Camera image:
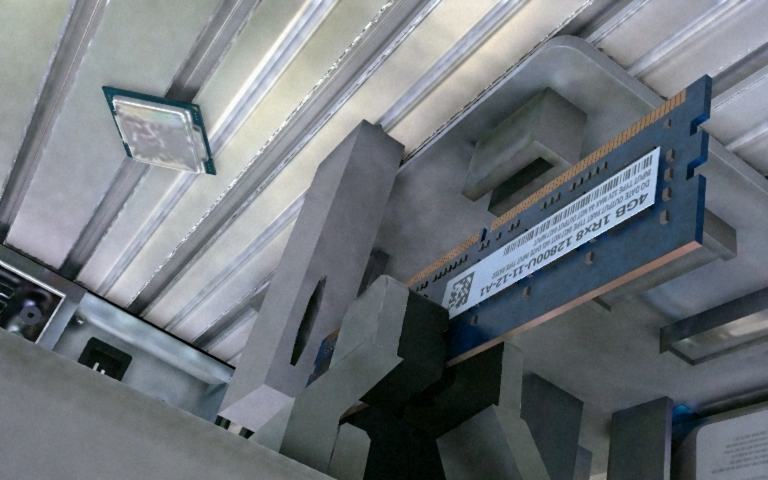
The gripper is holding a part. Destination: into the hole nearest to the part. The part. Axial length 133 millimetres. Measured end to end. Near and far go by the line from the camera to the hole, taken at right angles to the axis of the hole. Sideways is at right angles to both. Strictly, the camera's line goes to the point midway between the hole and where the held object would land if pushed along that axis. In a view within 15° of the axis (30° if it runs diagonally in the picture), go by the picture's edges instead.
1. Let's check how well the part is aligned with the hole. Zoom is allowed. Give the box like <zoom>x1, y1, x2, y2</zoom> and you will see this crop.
<zoom>170, 50, 600, 480</zoom>
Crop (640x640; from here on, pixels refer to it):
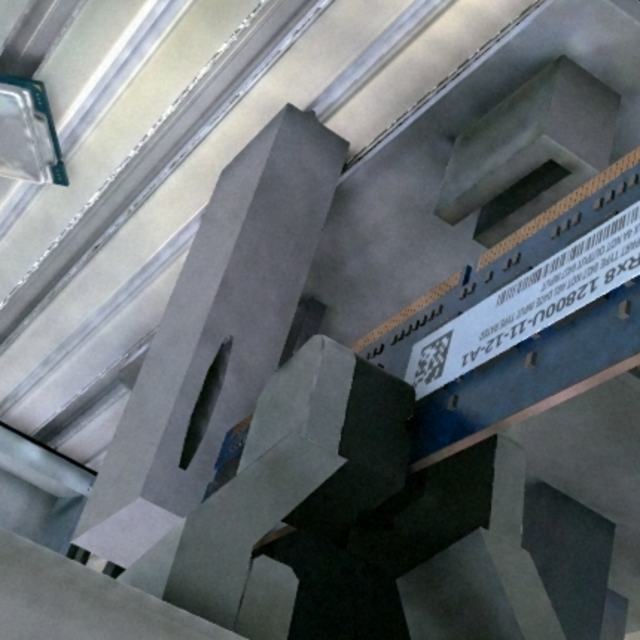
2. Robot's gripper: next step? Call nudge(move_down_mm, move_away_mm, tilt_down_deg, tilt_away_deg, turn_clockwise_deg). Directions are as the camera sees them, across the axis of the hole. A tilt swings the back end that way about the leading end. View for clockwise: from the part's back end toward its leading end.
nudge(-16.0, 15.3, 1, 3, 0)
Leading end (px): [204, 505]
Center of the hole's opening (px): [207, 399]
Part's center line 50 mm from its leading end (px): [339, 424]
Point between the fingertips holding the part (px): [394, 401]
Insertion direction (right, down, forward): [-0.52, 0.40, 0.76]
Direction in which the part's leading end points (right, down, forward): [-0.47, 0.39, 0.79]
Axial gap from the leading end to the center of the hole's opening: 4.1 mm
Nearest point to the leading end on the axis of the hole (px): [217, 392]
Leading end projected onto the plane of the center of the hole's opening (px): [194, 511]
